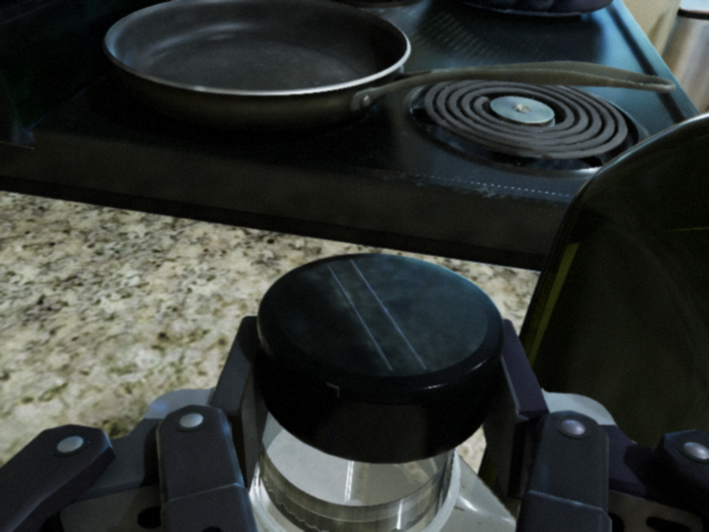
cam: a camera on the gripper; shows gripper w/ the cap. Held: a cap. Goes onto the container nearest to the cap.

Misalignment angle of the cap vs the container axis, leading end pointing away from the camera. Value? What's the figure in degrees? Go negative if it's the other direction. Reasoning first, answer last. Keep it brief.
Leading end at [375, 376]
10 mm back along its center line: [378, 342]
If it were straight, that would be at [378, 346]
The difference has a component of 5.0 px further from the camera
At about 3.15 px/mm, that's 5.0 / 3.15 = 1.6 mm
Its upper end leans asin(1.6 / 10) = 9° that way, so its leading end points nearer to the camera
=> -9
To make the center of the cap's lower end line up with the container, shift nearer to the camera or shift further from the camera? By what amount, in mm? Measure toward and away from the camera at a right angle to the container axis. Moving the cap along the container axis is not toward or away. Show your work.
Leading end at [375, 376], container at [356, 416]
Gap along the axis ≈ 8.9 mm
Pushed straight on, it lands at [372, 400]
Its miss has a component of 18.0 px further from the camera
Scale that way ≈ 3.31 px/mm
Offset = 18.0 / 3.31 = 5.4 mm
=> 5.4 mm nearer
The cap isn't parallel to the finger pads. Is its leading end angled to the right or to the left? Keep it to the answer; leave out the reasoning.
left
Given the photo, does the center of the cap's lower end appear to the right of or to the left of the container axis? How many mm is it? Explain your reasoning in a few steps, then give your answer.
Leading end at [375, 376], container at [356, 416]
Gap along the axis ≈ 8.9 mm
Pushed straight on, it lands at [372, 400]
Its miss has a component of 15.3 px to the right
Scale that way ≈ 4.09 px/mm
Offset = 15.3 / 4.09 = 3.7 mm
=> 3.7 mm right
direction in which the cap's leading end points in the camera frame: [-0.05, 0.87, 0.49]
